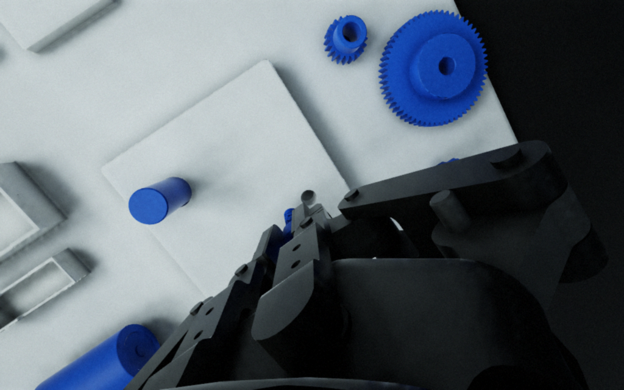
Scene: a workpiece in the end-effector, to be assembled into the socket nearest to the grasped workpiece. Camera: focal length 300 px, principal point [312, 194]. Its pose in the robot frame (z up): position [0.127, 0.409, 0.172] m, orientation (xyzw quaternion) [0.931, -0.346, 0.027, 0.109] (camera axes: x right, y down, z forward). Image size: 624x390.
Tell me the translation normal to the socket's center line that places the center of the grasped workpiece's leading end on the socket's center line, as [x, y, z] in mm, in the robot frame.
[13.2, -0.9, 0.0]
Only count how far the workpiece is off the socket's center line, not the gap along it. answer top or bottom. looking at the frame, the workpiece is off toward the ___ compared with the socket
bottom
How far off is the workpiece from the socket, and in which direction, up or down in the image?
7.8 mm down
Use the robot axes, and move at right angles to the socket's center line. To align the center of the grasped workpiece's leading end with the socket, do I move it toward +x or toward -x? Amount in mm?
13.2 mm +x
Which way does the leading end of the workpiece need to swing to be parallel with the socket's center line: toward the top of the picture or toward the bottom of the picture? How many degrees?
Can't tell exactly from this view: somewhere between 11° up and 47° down. A closer look or another angle would help.
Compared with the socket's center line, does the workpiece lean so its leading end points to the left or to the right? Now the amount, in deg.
Unclear from this view: probably between 42° left and 16° right. A closer look or another angle would help.
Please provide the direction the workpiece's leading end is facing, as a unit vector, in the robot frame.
[0.09, 0.18, -0.98]
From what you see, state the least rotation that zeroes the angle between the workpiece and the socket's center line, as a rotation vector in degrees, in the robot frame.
[-10, 5, 0]
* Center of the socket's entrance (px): [308, 197]
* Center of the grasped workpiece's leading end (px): [291, 214]
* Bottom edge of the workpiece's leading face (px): [291, 221]
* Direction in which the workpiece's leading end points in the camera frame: [-0.17, -0.37, 0.91]
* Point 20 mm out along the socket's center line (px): [313, 205]
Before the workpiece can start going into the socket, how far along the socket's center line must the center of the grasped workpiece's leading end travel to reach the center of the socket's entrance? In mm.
Unclear when looking along the axis: probably 1 to 19 mm. A side view would help.
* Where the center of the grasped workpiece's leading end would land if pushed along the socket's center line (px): [290, 211]
